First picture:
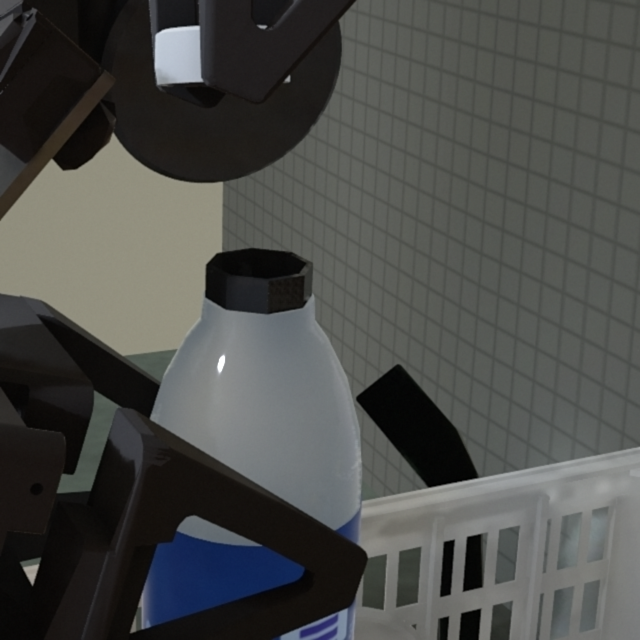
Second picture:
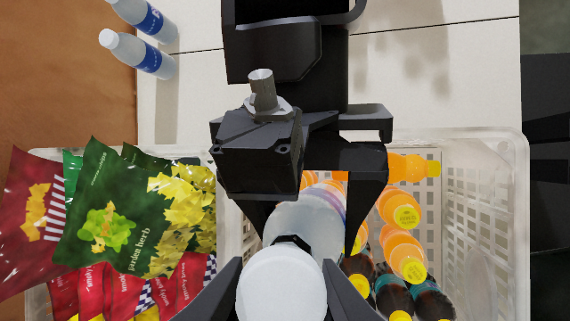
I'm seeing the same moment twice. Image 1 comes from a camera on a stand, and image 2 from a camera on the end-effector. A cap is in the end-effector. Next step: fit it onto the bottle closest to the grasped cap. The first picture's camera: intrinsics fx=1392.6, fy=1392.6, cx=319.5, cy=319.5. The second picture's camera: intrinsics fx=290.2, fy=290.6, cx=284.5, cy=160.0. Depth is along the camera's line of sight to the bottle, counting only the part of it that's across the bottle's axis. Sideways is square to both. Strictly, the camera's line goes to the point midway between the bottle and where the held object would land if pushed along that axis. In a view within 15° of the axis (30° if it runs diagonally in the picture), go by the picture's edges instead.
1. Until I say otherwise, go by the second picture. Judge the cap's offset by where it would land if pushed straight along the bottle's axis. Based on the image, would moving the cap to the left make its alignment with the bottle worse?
No
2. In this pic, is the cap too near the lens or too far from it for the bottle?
Too near
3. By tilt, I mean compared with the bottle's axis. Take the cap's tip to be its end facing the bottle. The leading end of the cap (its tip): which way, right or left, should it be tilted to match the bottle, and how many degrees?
Right, 12°
